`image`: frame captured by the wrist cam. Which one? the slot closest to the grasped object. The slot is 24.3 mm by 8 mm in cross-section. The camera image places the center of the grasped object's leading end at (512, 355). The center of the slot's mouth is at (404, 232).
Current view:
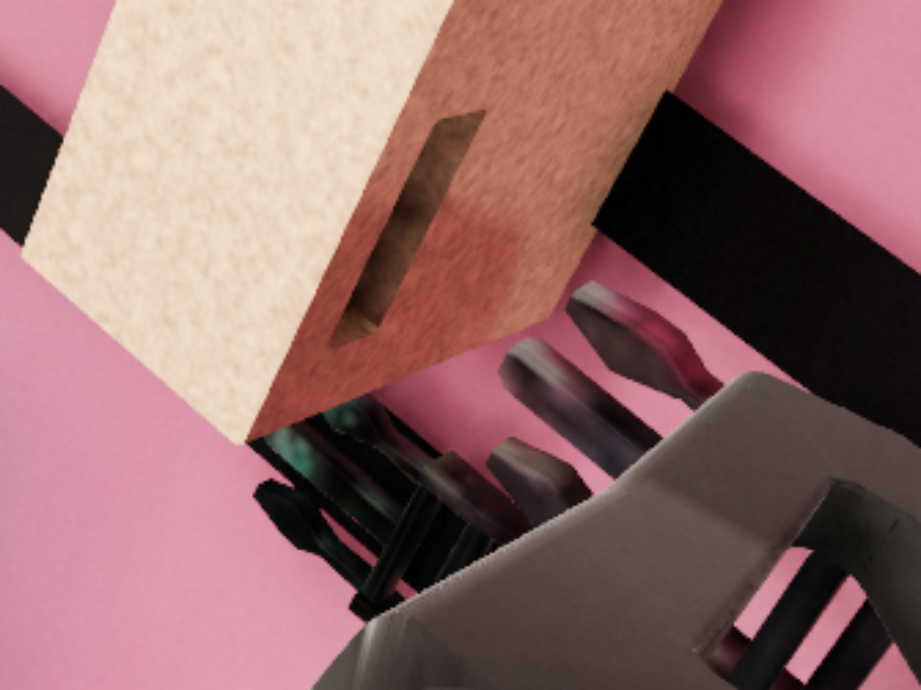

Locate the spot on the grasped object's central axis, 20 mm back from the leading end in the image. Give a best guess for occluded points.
(712, 518)
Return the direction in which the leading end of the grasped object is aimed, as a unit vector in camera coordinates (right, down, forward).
[-0.75, -0.60, 0.28]
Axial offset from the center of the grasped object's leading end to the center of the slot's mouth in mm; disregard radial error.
18.1 mm
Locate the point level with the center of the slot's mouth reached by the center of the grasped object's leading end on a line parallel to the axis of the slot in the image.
(344, 219)
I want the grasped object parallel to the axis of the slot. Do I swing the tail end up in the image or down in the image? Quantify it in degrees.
0°
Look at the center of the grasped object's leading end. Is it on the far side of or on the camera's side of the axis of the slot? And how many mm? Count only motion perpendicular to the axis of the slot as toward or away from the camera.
11.2 mm to the camera's side
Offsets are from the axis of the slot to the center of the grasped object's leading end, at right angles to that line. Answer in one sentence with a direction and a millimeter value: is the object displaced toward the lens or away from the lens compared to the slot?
It is displaced 11.2 mm toward the lens.
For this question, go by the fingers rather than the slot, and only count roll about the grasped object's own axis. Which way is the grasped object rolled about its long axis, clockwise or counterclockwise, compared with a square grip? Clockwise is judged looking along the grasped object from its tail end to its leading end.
counterclockwise
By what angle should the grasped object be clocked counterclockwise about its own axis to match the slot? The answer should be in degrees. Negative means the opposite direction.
-7
